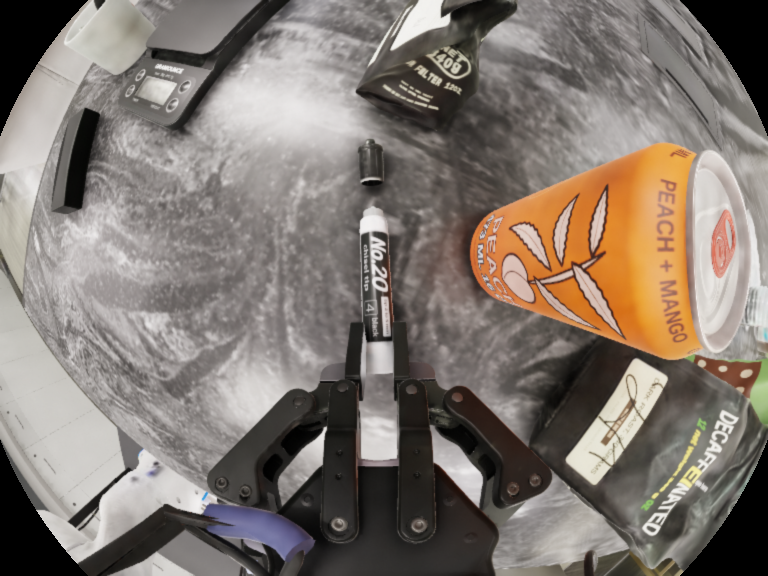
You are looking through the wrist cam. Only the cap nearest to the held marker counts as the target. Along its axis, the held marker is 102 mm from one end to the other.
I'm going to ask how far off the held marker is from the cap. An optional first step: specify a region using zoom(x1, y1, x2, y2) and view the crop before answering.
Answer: zoom(310, 160, 440, 290)
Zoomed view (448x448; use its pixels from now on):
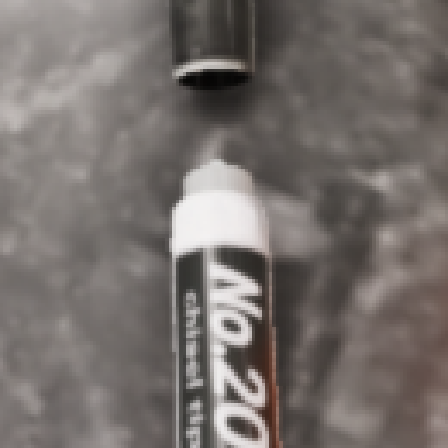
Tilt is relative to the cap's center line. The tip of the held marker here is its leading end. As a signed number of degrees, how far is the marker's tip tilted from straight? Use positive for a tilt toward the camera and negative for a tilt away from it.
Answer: -17°
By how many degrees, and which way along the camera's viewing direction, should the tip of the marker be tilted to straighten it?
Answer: 17° toward the camera
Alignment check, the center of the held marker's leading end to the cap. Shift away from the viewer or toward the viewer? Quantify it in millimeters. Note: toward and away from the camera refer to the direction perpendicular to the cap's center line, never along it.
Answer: Unclear from this view: probably between 7.0 mm toward and 4.0 mm away. A closer look or another angle would help.
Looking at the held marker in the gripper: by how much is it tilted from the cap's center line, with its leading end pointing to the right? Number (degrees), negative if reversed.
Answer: 1
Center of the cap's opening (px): (214, 79)
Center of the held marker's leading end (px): (217, 160)
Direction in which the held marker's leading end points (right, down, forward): [-0.05, -0.98, 0.21]
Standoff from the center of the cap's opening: 15.9 mm
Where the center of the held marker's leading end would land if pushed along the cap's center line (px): (212, 79)
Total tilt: 17°
